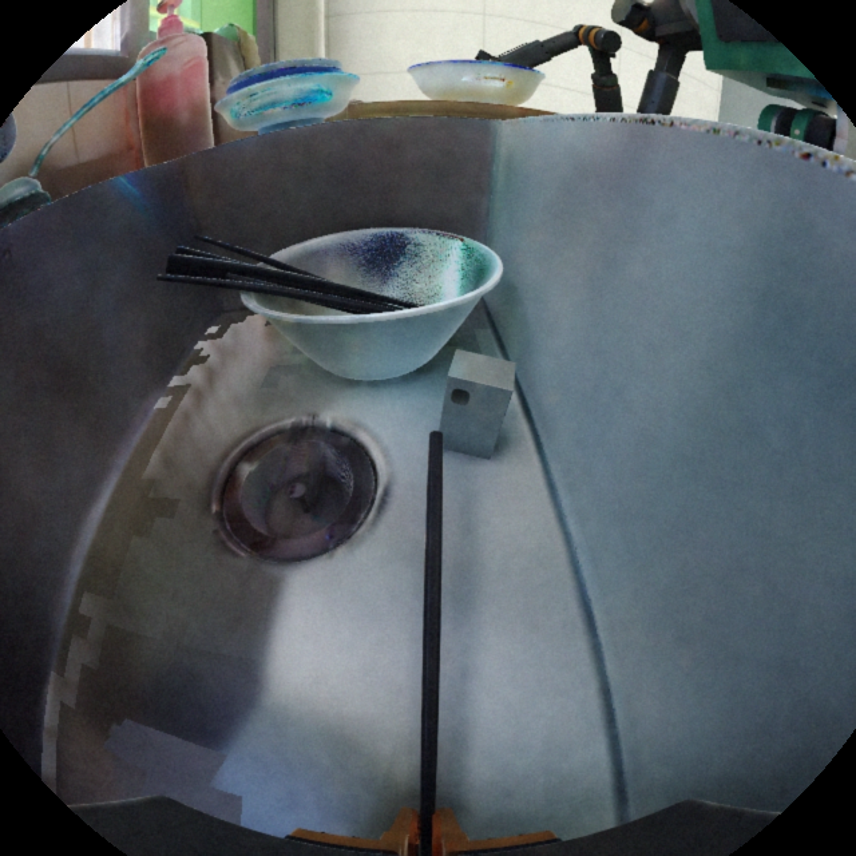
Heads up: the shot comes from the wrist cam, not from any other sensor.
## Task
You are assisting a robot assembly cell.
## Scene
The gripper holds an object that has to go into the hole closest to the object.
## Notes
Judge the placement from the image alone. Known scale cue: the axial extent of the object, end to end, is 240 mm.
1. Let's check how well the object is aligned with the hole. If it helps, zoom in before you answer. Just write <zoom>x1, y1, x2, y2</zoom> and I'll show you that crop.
<zoom>360, 380, 500, 520</zoom>
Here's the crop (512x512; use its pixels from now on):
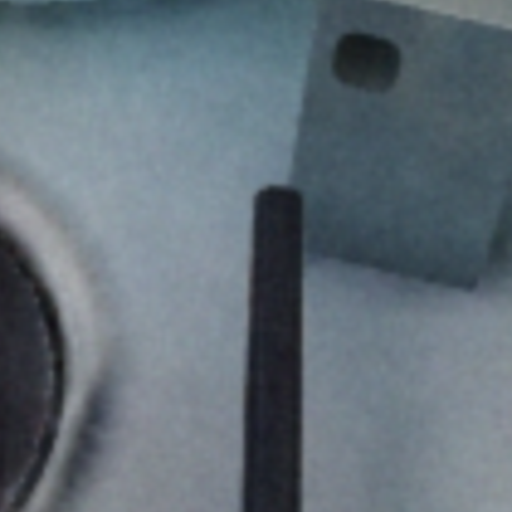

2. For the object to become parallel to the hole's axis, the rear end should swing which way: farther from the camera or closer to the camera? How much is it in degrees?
Closer, 6°

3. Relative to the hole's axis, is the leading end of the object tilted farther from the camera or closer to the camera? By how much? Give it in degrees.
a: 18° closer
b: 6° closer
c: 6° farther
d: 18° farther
b

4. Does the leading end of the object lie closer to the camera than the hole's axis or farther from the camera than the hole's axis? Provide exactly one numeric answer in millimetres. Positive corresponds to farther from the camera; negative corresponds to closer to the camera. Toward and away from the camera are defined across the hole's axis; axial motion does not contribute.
5.2

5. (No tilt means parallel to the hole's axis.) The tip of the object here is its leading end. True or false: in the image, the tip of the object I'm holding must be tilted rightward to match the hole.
True

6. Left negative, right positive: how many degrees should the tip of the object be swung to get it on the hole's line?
13°

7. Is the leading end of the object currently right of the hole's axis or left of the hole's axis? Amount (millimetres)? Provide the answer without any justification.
Left, 6.9 mm

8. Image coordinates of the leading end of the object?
(277, 198)

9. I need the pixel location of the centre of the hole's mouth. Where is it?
(366, 62)

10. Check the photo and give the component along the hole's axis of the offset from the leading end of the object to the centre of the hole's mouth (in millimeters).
27.3 mm

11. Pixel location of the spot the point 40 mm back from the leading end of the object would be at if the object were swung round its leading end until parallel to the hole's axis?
(205, 431)

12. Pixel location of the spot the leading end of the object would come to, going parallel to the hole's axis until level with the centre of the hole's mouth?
(315, 74)
